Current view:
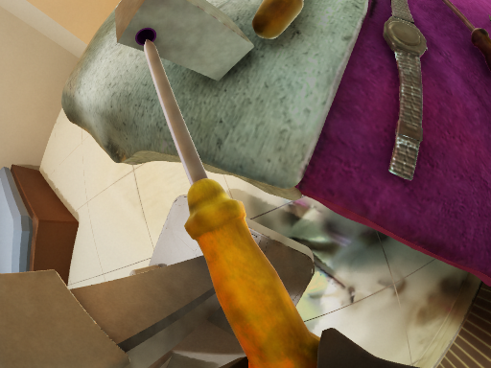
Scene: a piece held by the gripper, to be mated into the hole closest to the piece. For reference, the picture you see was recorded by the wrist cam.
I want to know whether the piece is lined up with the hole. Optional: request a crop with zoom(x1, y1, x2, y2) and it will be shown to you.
zoom(100, 0, 200, 100)
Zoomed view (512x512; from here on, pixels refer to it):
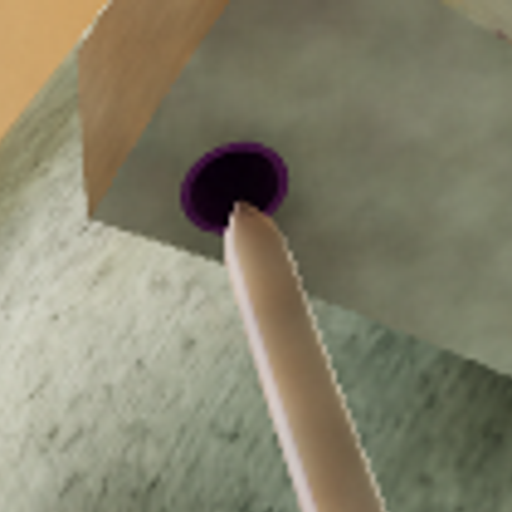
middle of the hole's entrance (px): (234, 188)
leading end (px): (241, 205)
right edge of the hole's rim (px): (278, 173)
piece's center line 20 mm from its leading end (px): (282, 337)
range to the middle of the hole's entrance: 11.8 cm
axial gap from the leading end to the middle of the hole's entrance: 12 mm
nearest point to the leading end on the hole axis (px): (252, 250)
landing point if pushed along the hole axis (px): (224, 146)
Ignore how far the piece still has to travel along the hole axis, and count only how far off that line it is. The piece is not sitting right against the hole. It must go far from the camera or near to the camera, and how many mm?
Far from the camera, by 5 mm.
